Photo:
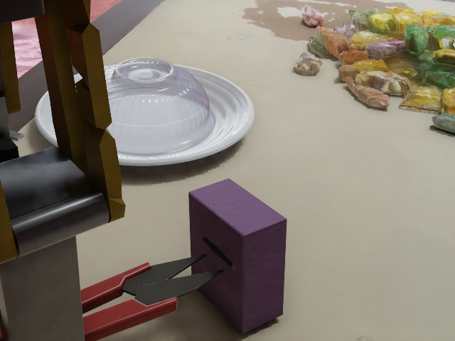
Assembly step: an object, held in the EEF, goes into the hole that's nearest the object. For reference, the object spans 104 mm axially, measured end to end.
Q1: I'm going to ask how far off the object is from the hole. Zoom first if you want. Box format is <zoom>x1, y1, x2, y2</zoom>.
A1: <zoom>40, 111, 270, 341</zoom>
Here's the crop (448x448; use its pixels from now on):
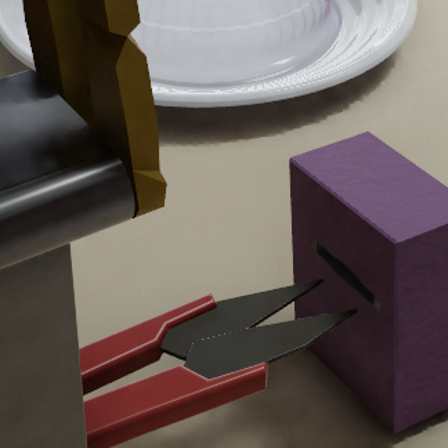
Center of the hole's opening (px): [344, 272]
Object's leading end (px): [340, 295]
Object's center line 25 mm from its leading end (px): [228, 338]
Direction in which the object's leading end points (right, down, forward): [0.83, -0.27, 0.48]
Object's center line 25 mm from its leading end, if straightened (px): [229, 339]
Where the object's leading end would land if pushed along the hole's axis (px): [356, 288]
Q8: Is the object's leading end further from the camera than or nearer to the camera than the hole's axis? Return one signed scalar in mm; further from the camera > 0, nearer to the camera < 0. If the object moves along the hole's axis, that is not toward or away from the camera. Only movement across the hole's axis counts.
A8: -2.2
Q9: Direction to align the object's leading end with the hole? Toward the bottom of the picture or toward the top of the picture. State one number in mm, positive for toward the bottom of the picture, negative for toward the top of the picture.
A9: -3.9
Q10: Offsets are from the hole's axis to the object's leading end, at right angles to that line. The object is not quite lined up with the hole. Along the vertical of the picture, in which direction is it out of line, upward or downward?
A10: Downward
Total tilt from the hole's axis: 0.7°
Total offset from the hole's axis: 4.4 mm
